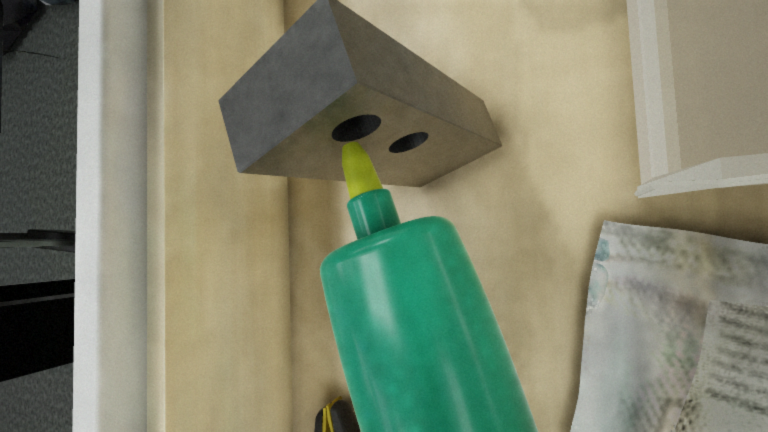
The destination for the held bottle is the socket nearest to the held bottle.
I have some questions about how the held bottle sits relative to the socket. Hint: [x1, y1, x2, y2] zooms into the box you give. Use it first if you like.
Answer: [220, 70, 430, 280]
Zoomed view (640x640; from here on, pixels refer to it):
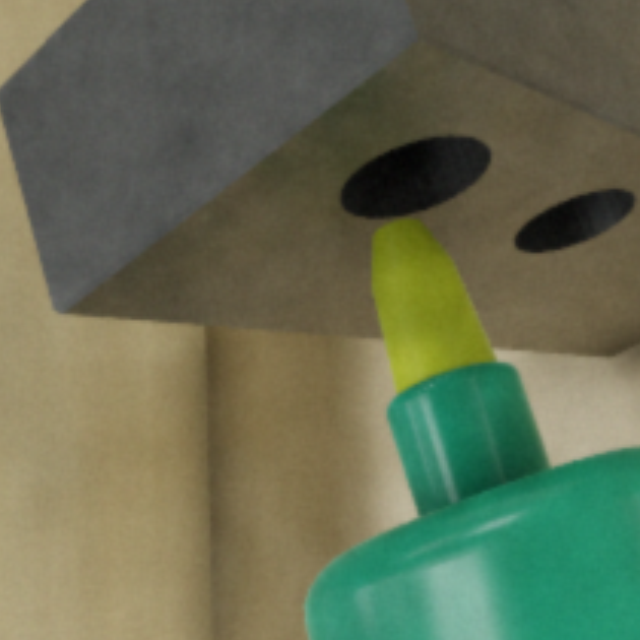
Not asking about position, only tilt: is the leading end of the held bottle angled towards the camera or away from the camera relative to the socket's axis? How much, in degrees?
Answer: 3° towards
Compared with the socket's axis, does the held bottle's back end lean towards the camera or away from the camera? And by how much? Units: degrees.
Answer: 3° away
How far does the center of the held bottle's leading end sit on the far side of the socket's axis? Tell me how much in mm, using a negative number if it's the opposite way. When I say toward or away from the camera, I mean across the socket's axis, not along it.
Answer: 4.9
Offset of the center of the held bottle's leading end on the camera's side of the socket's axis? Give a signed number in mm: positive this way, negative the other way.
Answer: -4.9
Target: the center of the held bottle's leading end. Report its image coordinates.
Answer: x=397, y=228
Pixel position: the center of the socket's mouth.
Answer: x=416, y=179
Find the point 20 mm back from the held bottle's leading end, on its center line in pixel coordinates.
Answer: x=460, y=417
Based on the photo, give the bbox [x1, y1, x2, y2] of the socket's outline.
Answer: [339, 135, 490, 218]
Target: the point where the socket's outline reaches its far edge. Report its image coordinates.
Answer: x=425, y=209
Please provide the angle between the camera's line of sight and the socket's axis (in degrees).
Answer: 65
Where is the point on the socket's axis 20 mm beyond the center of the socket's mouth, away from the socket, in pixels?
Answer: x=482, y=372
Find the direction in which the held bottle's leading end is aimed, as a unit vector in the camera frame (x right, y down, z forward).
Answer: [-0.32, -0.94, 0.14]
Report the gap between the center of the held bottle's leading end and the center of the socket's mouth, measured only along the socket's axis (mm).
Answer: 2.0
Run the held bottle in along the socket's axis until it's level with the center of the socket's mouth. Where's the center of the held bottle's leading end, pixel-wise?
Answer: x=391, y=210
